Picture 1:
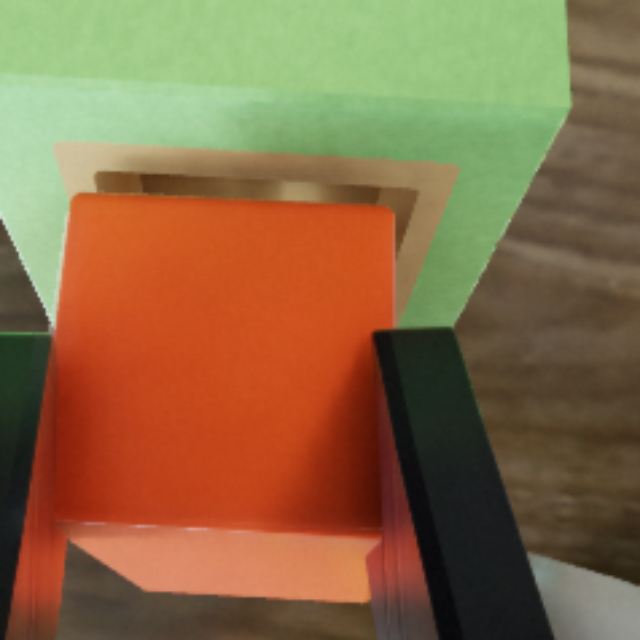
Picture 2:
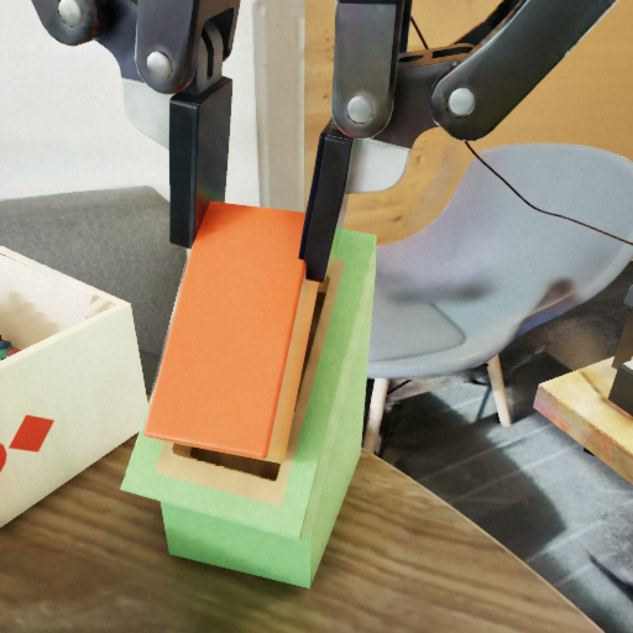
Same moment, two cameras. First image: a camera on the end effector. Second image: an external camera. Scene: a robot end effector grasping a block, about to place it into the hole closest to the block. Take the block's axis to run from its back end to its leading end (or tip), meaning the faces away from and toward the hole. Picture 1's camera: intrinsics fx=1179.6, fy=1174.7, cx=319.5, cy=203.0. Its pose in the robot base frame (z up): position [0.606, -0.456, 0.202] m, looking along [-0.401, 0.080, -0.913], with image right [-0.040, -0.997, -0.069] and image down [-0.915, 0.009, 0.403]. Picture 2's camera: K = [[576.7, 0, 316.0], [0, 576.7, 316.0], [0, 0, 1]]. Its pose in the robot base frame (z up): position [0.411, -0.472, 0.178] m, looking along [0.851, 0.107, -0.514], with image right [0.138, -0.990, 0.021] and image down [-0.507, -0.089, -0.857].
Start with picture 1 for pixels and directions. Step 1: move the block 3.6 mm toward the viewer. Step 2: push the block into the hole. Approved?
No. That move goes the wrong way. Twist the block 4° clockwise, as seen from its back end. Shift the block 3.6 mm away from the viewer. Then guide it straight in.

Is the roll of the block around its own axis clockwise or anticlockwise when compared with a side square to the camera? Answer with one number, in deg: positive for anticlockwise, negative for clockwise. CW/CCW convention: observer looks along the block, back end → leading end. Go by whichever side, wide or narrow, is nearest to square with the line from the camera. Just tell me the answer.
5

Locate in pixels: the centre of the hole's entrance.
(253, 288)

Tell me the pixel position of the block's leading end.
(252, 302)

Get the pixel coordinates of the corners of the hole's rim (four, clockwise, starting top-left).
(91, 169), (420, 188), (360, 366), (141, 355)

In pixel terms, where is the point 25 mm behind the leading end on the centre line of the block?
(234, 530)

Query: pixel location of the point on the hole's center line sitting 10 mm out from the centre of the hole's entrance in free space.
(248, 371)

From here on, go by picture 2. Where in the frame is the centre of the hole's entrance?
(253, 361)

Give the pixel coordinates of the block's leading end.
(255, 347)

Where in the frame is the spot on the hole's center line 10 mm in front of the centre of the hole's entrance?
(246, 353)

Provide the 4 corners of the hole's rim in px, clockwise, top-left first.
(233, 255), (330, 276), (276, 482), (170, 453)

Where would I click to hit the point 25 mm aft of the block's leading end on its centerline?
(233, 322)

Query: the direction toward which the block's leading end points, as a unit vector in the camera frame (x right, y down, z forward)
[0.11, 0.29, 0.95]

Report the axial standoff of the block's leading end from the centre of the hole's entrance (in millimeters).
2.9 mm

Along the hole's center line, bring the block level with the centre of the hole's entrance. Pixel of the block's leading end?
(257, 350)

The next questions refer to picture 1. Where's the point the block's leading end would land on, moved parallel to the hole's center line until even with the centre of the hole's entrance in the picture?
(254, 277)
